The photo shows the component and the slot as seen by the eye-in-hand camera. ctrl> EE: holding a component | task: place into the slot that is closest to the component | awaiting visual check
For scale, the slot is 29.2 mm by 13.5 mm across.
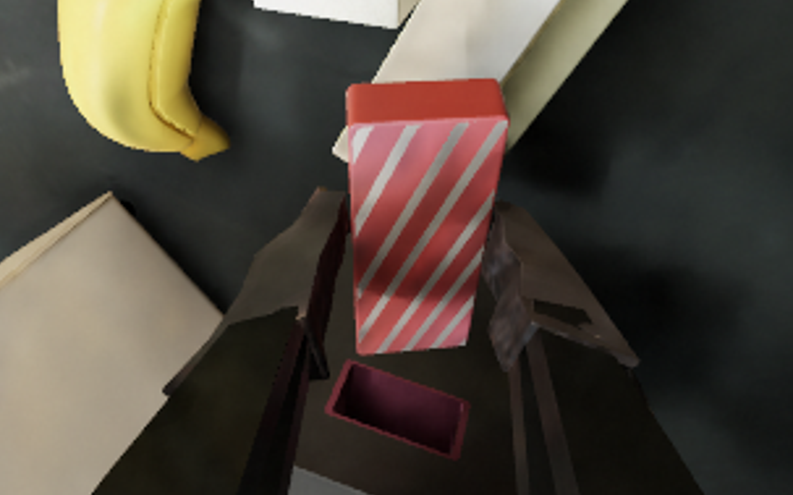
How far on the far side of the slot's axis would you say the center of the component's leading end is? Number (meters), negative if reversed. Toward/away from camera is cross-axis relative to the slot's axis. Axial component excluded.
0.0042
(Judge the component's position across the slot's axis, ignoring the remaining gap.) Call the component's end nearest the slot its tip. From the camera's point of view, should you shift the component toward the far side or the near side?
The near side
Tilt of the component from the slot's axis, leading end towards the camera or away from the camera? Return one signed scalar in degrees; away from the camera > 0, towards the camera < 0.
14
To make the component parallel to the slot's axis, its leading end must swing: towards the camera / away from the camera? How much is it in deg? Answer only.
14 deg towards
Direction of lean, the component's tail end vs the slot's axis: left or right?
Left
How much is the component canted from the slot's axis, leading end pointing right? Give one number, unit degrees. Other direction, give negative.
4
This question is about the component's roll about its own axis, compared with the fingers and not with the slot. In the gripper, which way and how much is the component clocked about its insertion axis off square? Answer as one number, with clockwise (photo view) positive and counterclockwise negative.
-8°
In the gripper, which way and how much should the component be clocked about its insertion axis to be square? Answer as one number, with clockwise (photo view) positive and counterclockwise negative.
8°
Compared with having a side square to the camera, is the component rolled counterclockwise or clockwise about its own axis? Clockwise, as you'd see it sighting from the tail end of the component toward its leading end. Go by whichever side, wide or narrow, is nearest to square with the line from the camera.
Counterclockwise
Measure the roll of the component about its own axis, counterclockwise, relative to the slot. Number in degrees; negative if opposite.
23
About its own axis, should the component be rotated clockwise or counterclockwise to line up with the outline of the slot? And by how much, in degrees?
23 deg clockwise
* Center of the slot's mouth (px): (399, 407)
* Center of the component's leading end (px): (410, 331)
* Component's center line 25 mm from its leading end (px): (414, 272)
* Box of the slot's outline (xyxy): [331, 363, 463, 456]
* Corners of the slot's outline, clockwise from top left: (352, 363), (463, 402), (451, 456), (331, 411)
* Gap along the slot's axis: 0.0209 m
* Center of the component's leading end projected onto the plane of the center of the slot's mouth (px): (398, 390)
